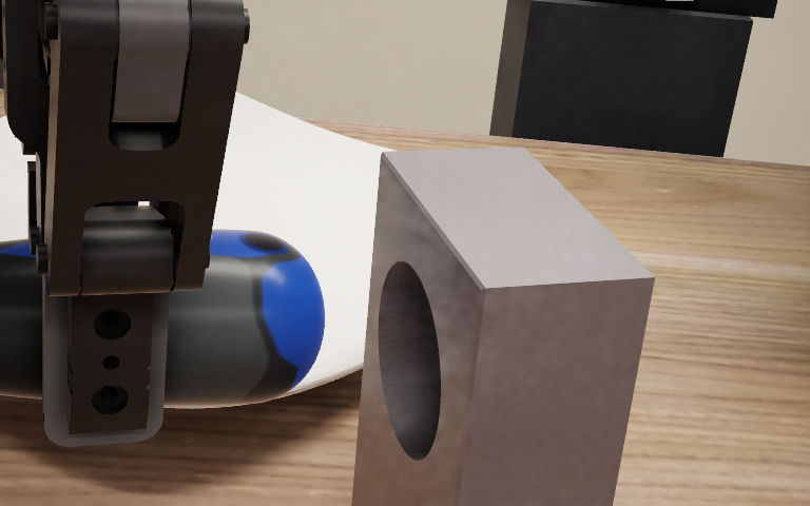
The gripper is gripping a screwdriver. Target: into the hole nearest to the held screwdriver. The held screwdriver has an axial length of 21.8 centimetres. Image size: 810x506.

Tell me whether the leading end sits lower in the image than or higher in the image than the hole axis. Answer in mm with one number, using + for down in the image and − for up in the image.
-10.7

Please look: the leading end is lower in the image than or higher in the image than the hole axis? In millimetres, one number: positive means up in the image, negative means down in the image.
10.7

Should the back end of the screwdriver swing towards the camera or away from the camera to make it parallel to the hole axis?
Away

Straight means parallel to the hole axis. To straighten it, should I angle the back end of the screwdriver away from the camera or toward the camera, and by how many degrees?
Away from the camera, 3.6 degrees

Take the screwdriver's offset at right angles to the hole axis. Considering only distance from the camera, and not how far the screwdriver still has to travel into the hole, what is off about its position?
It is too far from the camera

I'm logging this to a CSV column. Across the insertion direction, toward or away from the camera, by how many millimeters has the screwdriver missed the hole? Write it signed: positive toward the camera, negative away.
-6.0
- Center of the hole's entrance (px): [407, 360]
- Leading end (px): [319, 316]
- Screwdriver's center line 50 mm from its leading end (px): [80, 317]
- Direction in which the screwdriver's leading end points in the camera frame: [0.93, 0.01, 0.36]
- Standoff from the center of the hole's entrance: 17.0 mm
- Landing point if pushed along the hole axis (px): [395, 311]
